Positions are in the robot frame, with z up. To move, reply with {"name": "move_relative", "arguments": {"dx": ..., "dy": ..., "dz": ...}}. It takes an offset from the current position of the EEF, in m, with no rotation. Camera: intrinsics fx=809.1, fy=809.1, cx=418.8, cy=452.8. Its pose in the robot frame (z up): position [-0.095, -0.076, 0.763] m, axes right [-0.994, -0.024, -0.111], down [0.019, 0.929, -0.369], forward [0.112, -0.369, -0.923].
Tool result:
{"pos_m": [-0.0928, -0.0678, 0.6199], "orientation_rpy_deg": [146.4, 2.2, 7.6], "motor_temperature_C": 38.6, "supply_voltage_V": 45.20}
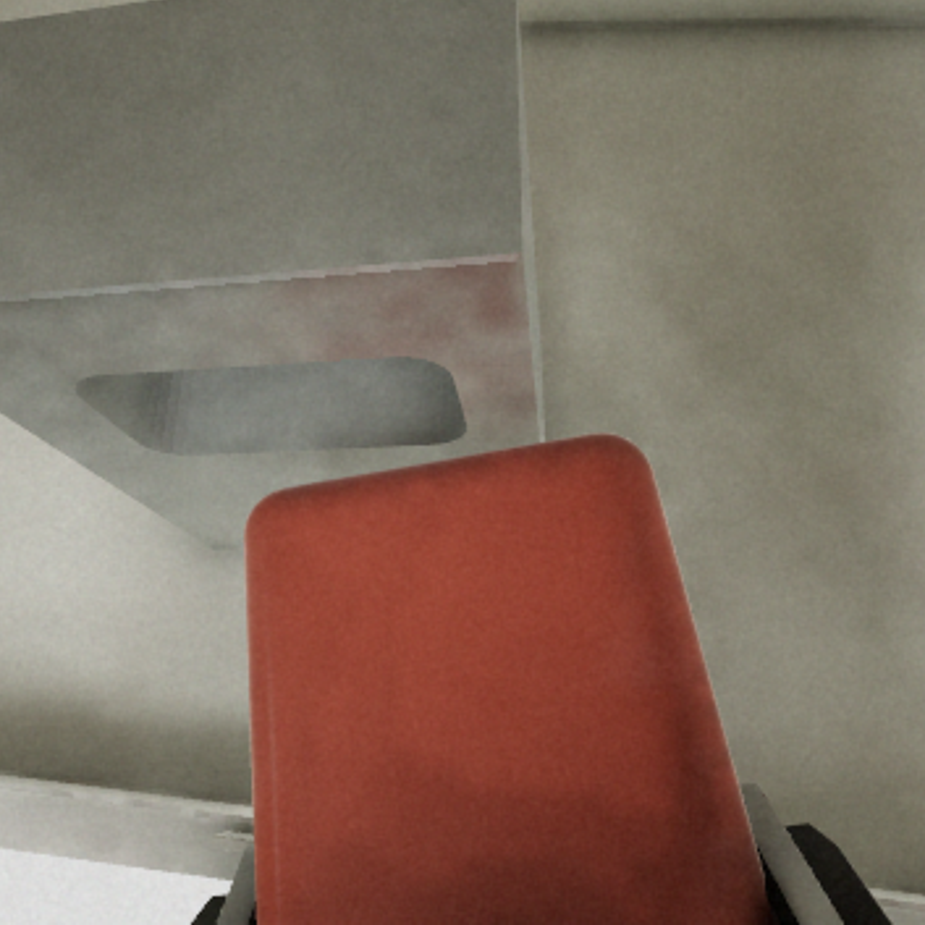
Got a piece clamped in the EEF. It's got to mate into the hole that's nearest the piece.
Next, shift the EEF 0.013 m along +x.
{"name": "move_relative", "arguments": {"dx": 0.0130, "dy": 0.0000, "dz": 0.0000}}
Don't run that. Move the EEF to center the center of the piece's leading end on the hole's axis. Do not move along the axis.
{"name": "move_relative", "arguments": {"dx": 0.0302, "dy": 0.0000, "dz": 0.0013}}
